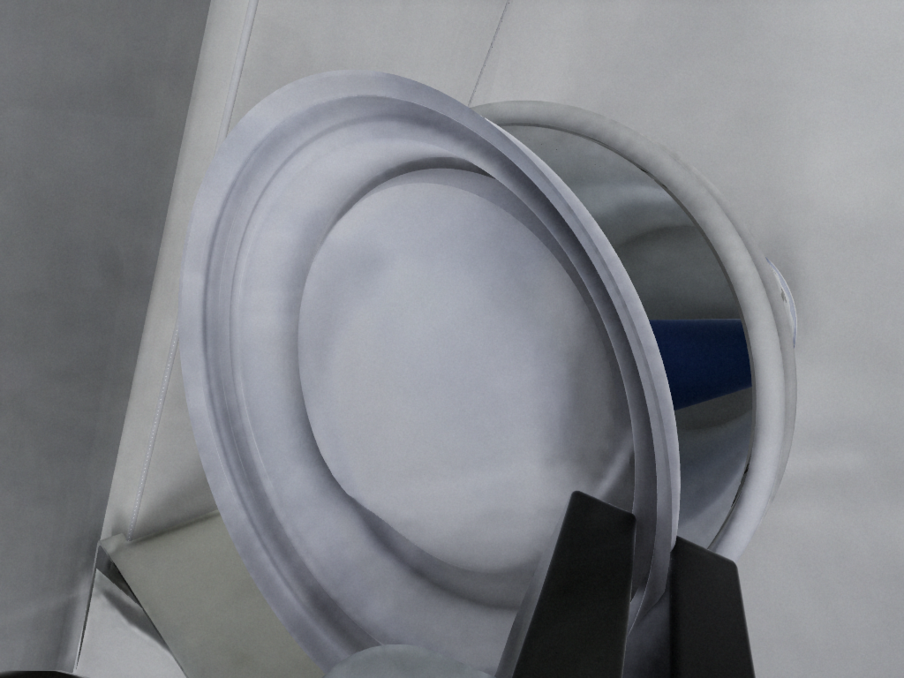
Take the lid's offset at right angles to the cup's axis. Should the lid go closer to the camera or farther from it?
Closer
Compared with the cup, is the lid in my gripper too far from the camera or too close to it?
It's too far from the camera.
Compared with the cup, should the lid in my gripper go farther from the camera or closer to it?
It should go closer to the camera.
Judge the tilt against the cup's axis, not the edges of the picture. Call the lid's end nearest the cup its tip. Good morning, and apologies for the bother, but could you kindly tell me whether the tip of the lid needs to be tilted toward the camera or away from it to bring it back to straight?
Away
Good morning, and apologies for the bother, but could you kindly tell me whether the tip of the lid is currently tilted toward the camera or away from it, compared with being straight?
Toward
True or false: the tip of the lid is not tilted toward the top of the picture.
False
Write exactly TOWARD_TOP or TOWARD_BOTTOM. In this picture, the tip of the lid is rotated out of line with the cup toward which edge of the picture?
TOWARD_TOP
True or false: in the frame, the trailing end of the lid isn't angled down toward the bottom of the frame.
False
